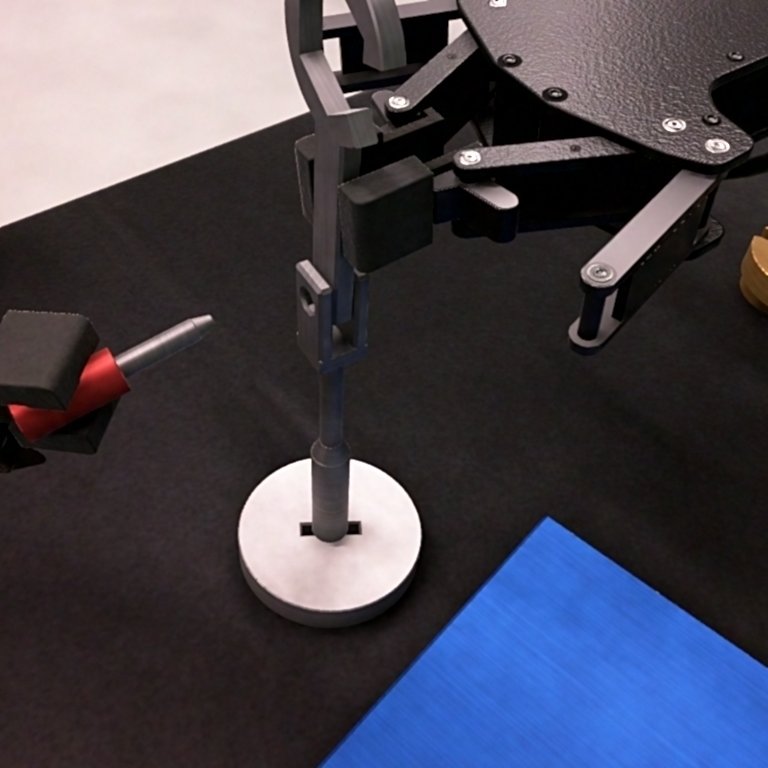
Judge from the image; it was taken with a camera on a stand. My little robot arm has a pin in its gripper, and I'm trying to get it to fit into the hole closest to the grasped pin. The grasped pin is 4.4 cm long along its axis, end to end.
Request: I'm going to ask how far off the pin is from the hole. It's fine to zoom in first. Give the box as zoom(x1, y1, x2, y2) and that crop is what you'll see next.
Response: zoom(100, 190, 380, 470)
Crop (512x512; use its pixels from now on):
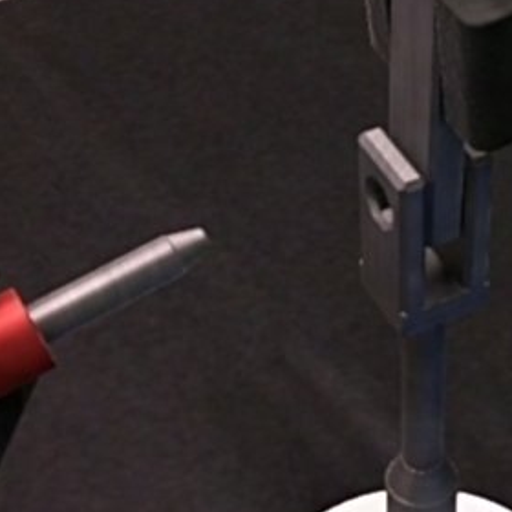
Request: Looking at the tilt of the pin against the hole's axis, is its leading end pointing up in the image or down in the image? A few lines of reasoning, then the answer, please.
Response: Leading end at [206, 237]
20 mm back along its center line: [49, 319]
If it were straight, that would be at [39, 295]
The difference has a component of 25.8 px down in the image
At about 9.01 px/mm, that's 25.8 / 9.01 = 2.9 mm
Its back end leans asin(2.9 / 20) = 8° that way, so its leading end points up in the image
Final answer: Up
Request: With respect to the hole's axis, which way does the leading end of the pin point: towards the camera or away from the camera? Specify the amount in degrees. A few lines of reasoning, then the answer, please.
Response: If it were straight, the pin would be seen about 76° from end-on
It's seen about 83° from end-on
Its back end leans 83 - 76 = 7° away from the camera, so its leading end points towards the camera
Final answer: Towards, 7 degrees
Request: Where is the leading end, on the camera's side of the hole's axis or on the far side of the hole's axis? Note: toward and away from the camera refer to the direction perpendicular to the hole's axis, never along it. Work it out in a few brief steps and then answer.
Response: Leading end at [206, 237], hole at [379, 202]
Gap along the axis ≈ 22.3 mm
Pushed straight in, it lands at [378, 178]
Its miss has a component of 6.7 px towards the camera
Scale that way ≈ 2.77 px/mm
Offset = 6.7 / 2.77 = 2.4 mm
Final answer: Camera's side
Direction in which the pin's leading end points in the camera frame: [0.84, -0.48, 0.26]
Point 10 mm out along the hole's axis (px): [305, 229]
